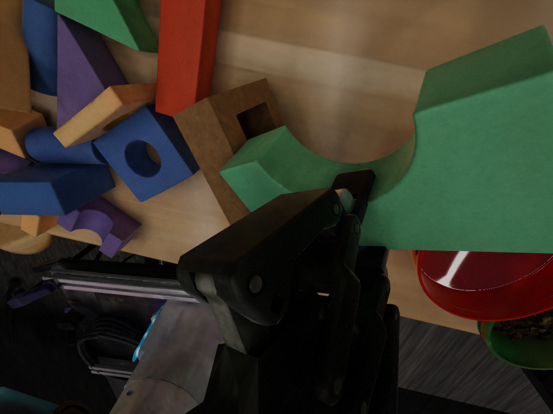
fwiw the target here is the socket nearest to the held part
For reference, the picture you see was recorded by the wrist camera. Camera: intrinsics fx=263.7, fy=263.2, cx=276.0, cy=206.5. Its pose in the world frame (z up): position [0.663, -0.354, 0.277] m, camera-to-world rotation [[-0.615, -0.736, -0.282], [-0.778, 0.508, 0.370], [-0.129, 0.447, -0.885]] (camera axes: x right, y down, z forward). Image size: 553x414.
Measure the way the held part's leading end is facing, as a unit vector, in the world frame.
[0.20, 0.86, -0.48]
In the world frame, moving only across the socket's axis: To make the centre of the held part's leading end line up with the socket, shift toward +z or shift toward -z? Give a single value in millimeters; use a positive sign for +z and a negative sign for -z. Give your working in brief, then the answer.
Move toward the bottom of the picture ≈ -30.1 mm, along [-0.87, 0.39, 0.29]
Move further from the camera ≈ 25.2 mm, along [-0.42, -0.30, -0.86]
z: -30.1 × 0.29 + 25.2 × -0.86 = -30.4 mm
Answer: -30.4
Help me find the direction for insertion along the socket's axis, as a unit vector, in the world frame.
[0.24, 0.87, -0.42]
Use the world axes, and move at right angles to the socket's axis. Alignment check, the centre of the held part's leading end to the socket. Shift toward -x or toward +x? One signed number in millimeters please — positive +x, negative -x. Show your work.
Move toward the bottom of the picture ≈ -30.1 mm, along [-0.87, 0.39, 0.29]
Move further from the camera ≈ 25.2 mm, along [-0.42, -0.30, -0.86]
x: -30.1 × -0.87 + 25.2 × -0.42 = 15.6 mm
Answer: +15.6
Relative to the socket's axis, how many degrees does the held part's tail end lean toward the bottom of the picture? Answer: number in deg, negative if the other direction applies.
-1
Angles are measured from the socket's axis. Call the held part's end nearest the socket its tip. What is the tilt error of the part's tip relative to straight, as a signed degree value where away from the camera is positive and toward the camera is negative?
+4°
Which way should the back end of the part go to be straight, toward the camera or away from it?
Away from the camera, by 4°.
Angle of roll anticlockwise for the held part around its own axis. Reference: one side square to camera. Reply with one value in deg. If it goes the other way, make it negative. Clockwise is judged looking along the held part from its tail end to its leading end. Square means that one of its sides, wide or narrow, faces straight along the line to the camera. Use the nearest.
+36
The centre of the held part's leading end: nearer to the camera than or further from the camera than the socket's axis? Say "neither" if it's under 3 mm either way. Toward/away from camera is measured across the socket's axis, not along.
Nearer
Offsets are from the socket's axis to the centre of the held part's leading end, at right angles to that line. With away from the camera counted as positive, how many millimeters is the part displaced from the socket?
-25.2 mm
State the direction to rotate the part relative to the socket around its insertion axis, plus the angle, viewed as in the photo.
clockwise, 13°
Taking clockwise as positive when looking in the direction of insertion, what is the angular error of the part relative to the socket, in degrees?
-13°
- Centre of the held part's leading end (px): (263, 194)
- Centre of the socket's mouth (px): (270, 153)
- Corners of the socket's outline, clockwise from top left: (235, 114), (266, 101), (298, 183), (275, 205)
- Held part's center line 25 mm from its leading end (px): (288, 190)
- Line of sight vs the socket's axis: 52°
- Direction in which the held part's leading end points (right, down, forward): [-0.73, 0.08, 0.68]
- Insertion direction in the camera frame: [-0.77, 0.07, 0.63]
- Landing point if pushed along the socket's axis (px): (258, 195)
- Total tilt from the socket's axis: 4°
